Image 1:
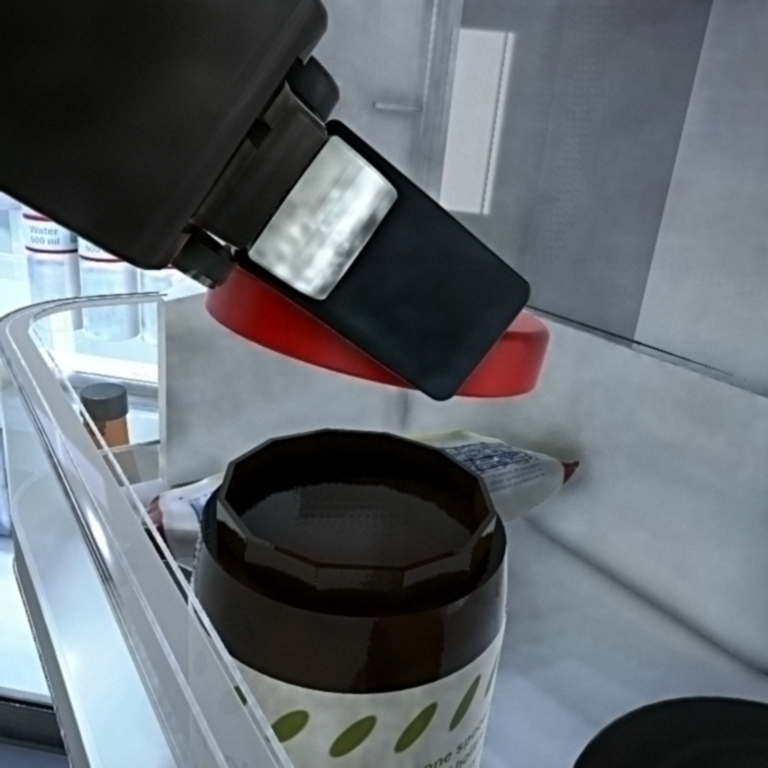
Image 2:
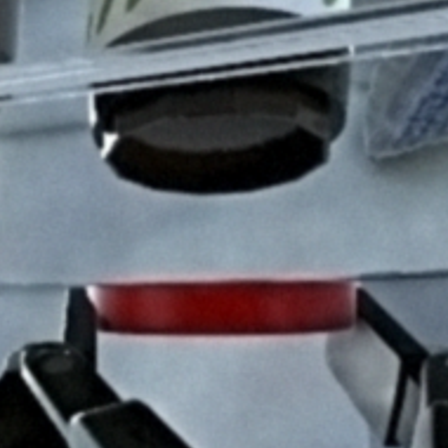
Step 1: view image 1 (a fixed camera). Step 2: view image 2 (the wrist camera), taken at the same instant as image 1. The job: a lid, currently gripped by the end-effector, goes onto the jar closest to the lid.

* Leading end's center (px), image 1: (373, 338)
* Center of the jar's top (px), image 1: (358, 486)
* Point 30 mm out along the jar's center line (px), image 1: (372, 351)
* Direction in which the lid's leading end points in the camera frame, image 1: [-0.24, 0.94, 0.26]
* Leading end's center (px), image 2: (215, 283)
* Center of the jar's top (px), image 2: (213, 161)
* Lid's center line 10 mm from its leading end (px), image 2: (216, 324)
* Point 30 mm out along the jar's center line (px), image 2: (212, 274)
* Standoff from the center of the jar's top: 32 mm
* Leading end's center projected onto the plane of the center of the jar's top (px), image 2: (215, 161)
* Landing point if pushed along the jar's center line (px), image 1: (358, 485)

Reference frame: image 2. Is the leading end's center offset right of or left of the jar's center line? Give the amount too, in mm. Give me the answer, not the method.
1 mm right

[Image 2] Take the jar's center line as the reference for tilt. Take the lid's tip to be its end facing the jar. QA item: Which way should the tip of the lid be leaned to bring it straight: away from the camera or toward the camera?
The tip should be leaned 10° away from the camera.

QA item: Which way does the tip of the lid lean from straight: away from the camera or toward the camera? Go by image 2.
The tip leans 10° toward the camera.

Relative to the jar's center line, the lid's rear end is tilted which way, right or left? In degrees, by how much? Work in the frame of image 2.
2° right

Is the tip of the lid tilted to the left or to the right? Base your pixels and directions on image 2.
The tip is tilted to the left.
